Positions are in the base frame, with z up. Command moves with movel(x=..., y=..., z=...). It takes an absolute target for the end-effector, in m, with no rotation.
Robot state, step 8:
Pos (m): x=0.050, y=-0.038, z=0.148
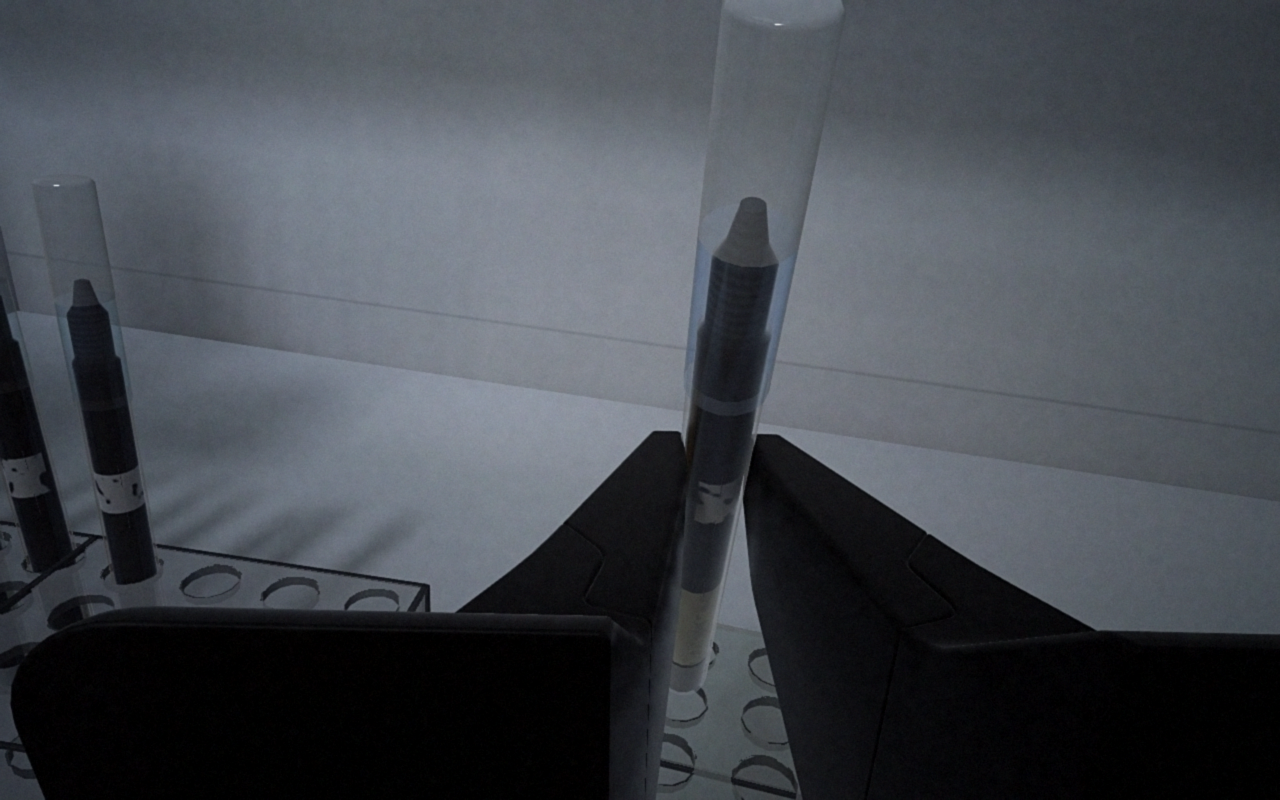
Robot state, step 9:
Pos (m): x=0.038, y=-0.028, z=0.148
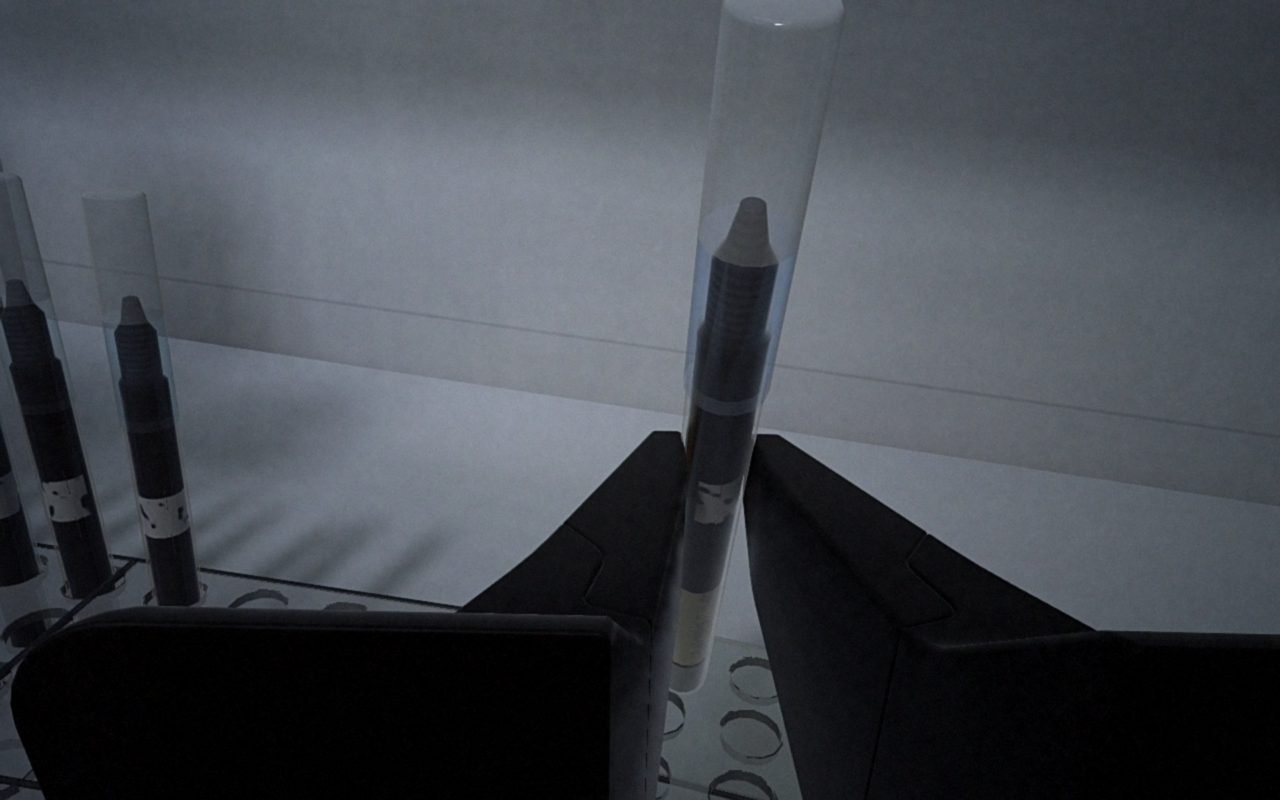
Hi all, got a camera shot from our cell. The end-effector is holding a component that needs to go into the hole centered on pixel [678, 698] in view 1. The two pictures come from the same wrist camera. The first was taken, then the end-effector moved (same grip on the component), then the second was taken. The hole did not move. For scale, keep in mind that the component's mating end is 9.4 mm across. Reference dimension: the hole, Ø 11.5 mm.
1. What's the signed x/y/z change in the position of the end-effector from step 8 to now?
x=-0.012, y=0.010, z=0.000
